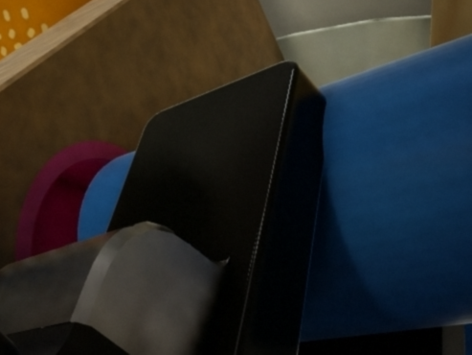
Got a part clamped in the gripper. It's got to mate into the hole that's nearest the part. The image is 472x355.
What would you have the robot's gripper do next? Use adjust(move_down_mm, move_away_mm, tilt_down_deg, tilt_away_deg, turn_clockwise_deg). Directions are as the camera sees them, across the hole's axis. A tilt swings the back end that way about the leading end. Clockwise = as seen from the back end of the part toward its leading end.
adjust(0.3, -2.2, 4, 2, 0)
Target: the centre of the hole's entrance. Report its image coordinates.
(109, 259)
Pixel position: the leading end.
(147, 252)
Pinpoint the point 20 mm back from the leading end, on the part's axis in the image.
(264, 226)
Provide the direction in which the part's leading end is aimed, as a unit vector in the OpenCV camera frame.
[-0.76, 0.28, 0.59]
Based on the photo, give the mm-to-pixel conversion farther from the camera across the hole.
4.6
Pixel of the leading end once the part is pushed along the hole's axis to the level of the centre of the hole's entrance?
(119, 256)
